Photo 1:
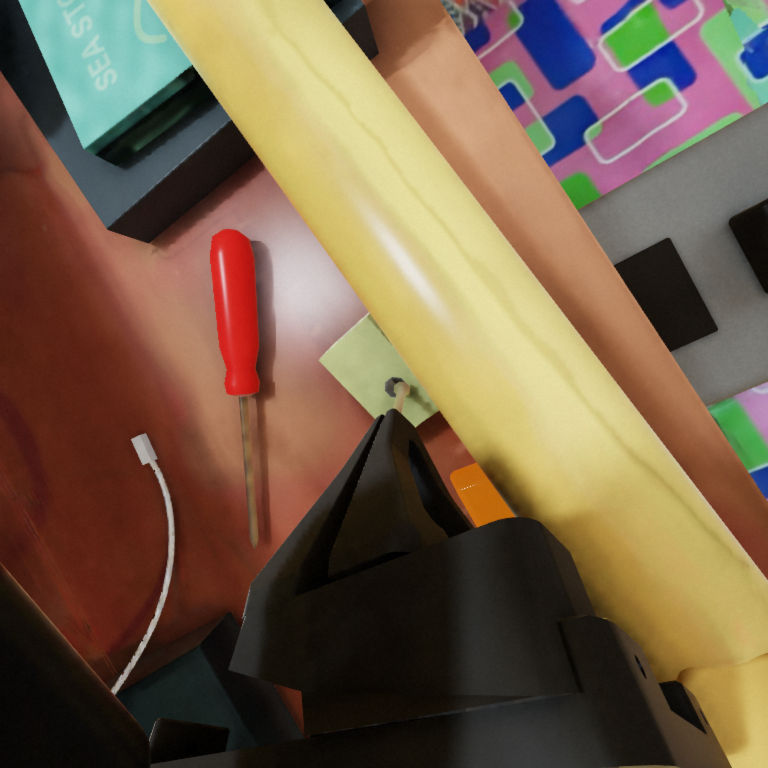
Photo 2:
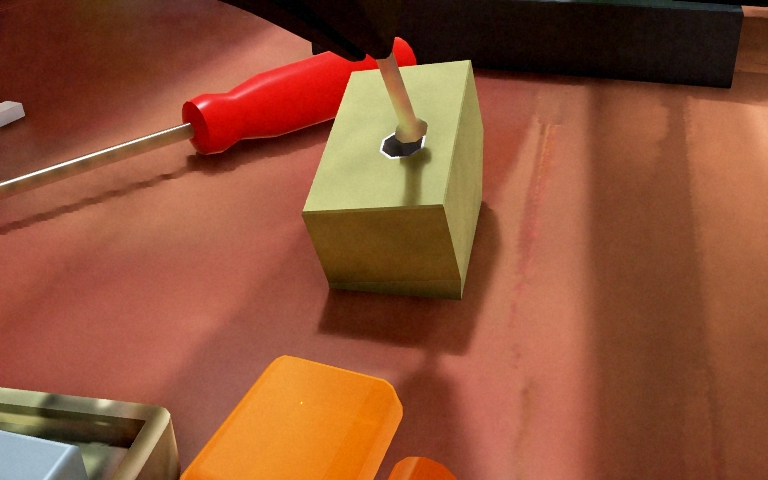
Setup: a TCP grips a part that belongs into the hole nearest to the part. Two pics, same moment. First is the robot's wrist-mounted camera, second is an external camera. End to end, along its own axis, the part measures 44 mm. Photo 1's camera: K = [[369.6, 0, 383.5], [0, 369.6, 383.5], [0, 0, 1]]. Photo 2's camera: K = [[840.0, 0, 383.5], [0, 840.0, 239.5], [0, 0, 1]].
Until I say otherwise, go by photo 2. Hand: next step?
Tilt the part's rear end 4° to the right, pivoting on its leading end. Move the part 2.8 mm to the left and 2.2 mm further from the camera. Then guide it straight in.

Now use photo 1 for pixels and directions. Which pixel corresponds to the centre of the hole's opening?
(396, 387)

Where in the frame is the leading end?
(402, 388)

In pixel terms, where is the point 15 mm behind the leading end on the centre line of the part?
(398, 404)

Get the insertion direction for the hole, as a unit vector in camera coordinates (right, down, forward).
[0.14, -0.39, 0.91]

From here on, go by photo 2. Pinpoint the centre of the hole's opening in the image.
(402, 143)

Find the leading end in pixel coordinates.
(412, 134)

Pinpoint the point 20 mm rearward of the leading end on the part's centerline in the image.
(387, 64)

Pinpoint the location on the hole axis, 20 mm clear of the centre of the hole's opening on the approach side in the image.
(383, 72)

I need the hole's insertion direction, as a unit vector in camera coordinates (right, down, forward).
[0.22, 0.71, 0.67]

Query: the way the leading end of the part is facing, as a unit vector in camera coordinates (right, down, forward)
[0.29, 0.67, 0.69]

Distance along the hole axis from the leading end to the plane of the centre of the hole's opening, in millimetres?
3.4 mm

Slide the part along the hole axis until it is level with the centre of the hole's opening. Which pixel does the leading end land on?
(415, 146)

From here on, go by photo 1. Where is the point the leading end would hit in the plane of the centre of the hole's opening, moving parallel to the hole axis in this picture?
(402, 385)

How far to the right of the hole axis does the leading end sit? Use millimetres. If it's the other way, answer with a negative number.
2.9
